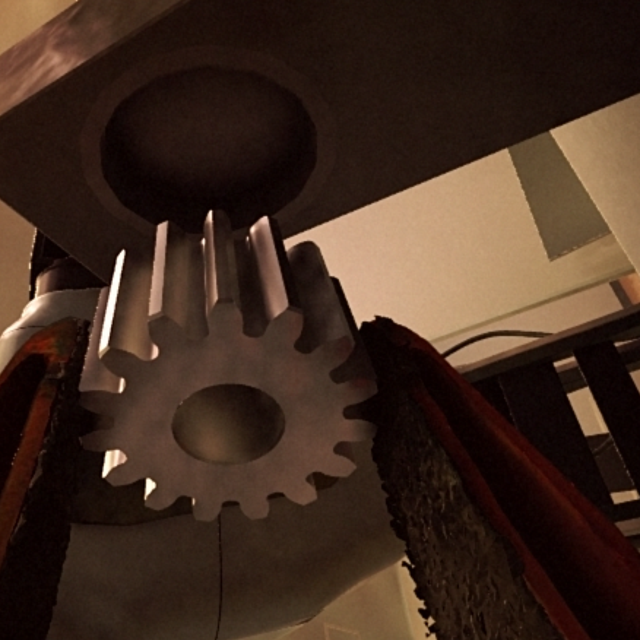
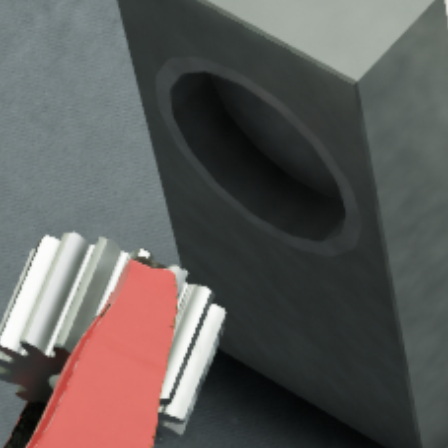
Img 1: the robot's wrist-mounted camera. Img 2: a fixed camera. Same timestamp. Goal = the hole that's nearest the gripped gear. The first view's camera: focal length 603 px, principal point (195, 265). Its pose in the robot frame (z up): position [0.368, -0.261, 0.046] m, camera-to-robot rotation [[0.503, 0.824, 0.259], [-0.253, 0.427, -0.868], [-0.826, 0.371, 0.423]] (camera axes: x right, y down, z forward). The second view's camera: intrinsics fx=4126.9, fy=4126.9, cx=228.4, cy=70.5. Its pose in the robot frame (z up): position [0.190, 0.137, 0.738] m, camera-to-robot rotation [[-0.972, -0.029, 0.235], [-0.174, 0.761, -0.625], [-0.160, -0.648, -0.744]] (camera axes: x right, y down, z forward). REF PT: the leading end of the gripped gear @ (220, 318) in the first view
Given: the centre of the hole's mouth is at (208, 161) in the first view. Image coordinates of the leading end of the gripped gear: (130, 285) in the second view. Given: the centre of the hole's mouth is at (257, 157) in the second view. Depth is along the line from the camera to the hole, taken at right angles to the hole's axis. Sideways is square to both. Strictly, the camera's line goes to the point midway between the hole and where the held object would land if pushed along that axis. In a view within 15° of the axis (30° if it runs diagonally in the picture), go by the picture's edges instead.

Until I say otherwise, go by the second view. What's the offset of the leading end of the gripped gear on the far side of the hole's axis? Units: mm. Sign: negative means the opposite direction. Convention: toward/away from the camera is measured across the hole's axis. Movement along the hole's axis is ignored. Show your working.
The second view: leading end at (130, 285), hole at (257, 157)
The first view: leading end at (220, 318), hole at (208, 161)
Let g be the gap along the axis, d the offset away from the second view's camera, and s the offset to the right in the second view
s ≈ -0.7 mm
In the second view it looks 36.5 mm out along the axis: 0.91 g + 0.42 d = 36.5
In the first view it looks 0.4 mm across the axis (right is positive): 1.0 d + 0.05 s = 0.4
Solving: g = 39.9 mm, d = 0.4 mm
So: +0.4
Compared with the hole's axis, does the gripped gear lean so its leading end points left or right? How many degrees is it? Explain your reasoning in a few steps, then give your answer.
Leading end at (130, 285)
10 mm back along its center line: (112, 327)
If it were straight, that would be at (98, 318)
The difference has a component of 16.9 px right
At about 4.96 px/mm, that's 16.9 / 4.96 = 3.4 mm
Its tail end leans asin(3.4 / 10) = 20° that way, so its leading end points left
So: left, 20°
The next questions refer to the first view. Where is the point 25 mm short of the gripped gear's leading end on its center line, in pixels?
(228, 424)
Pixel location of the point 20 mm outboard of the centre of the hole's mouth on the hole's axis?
(213, 230)
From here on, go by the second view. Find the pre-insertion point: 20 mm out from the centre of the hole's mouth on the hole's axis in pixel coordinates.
(195, 221)
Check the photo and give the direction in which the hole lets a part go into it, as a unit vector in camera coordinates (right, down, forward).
[0.63, -0.65, 0.43]
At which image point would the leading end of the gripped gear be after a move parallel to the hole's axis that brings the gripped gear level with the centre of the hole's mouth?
(254, 155)
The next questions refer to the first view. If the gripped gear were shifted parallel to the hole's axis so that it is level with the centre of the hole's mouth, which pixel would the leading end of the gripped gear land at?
(210, 163)
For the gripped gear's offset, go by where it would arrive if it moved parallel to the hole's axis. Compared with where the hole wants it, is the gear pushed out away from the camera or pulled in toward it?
Pushed out
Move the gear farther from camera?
No
